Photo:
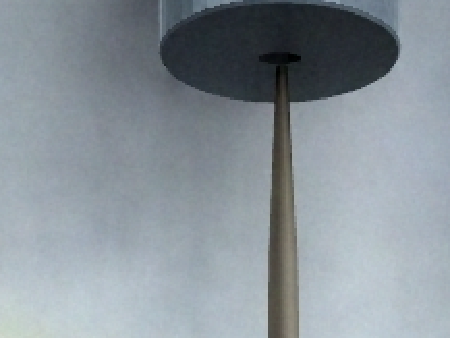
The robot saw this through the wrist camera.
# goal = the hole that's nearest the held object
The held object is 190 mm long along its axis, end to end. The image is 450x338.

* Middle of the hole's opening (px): (279, 58)
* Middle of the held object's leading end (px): (281, 68)
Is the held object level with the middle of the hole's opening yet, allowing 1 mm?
Yes
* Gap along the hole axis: 0.6 mm
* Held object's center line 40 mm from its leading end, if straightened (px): (279, 282)
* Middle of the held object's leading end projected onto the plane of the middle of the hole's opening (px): (281, 64)
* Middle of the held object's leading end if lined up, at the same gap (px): (279, 61)
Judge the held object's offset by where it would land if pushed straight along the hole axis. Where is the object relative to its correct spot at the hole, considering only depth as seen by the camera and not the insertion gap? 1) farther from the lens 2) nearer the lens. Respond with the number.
1
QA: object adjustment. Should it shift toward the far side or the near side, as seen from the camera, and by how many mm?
Near side, 2.9 mm
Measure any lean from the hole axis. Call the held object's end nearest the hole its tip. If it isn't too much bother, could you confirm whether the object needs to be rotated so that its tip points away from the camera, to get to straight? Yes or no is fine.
Yes
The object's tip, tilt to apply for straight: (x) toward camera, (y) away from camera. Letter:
y
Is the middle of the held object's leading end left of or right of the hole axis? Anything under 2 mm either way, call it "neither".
neither
